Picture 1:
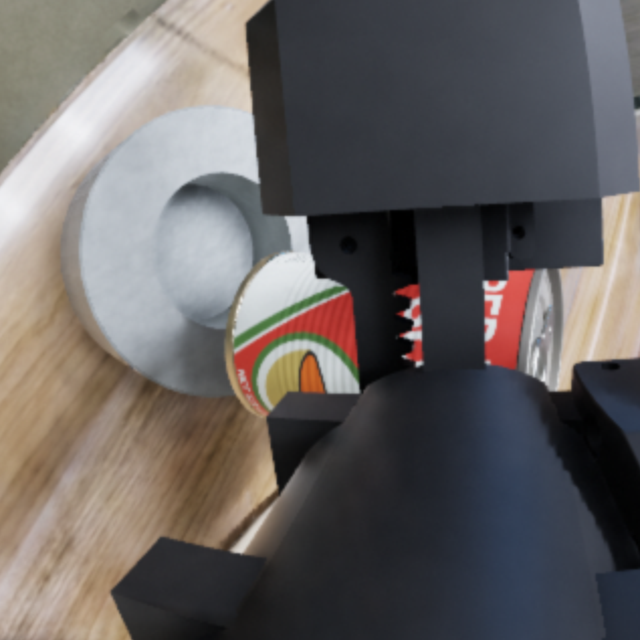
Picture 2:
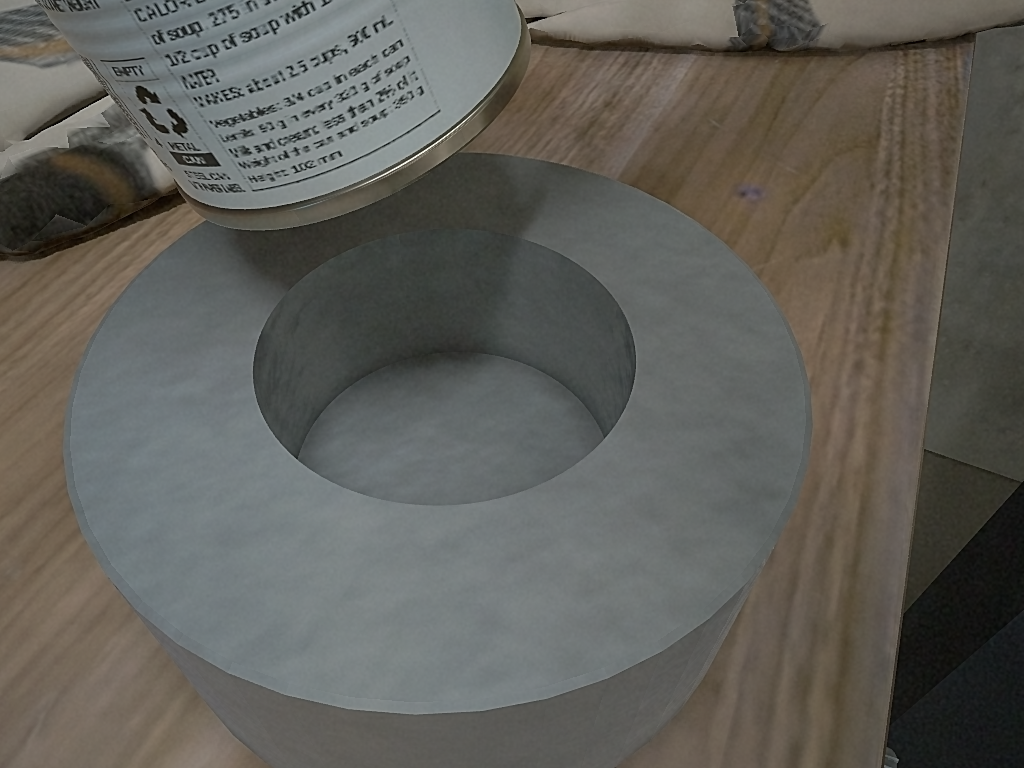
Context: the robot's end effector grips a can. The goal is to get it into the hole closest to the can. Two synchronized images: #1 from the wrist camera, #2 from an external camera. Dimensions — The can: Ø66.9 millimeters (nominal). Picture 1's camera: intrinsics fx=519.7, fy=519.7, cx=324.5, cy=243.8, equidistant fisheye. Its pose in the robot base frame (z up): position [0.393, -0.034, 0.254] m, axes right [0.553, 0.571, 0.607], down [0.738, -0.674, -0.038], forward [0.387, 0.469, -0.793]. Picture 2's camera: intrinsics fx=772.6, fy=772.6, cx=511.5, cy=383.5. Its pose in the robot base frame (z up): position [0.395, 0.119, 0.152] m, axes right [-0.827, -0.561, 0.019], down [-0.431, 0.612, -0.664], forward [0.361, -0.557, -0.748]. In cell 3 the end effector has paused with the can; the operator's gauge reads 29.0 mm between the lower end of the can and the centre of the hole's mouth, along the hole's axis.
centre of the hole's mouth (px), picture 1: (226, 250)
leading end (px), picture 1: (283, 335)
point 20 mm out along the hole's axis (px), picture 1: (249, 248)
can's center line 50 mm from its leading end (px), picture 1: (398, 350)
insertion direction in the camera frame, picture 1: [-0.61, 0.04, 0.79]
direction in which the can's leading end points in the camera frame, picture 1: [-0.83, -0.01, 0.56]
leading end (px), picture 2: (352, 103)
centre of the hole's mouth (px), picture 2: (446, 344)
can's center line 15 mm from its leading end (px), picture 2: (310, 23)
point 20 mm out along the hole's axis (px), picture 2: (441, 257)
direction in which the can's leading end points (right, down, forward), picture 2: [0.30, 0.61, 0.73]
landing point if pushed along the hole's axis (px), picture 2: (371, 234)
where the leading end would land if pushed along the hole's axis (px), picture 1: (248, 328)
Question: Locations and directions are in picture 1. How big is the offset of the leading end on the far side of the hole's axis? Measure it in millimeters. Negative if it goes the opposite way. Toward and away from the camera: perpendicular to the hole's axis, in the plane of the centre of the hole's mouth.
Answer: 13.5
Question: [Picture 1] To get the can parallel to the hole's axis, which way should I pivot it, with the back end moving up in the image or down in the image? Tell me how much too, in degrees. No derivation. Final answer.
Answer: up, 1°
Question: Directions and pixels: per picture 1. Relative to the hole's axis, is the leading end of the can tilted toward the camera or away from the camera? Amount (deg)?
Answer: toward, 19°
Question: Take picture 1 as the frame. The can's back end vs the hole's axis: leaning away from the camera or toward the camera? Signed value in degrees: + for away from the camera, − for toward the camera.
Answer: 19
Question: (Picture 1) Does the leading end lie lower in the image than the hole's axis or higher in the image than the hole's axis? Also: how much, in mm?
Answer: lower, 33.4 mm
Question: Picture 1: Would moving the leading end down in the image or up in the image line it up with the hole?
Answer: up
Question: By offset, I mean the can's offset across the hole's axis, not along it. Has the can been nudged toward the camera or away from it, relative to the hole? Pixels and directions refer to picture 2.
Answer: Away from it
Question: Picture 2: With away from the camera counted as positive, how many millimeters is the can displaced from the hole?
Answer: 33.9 mm
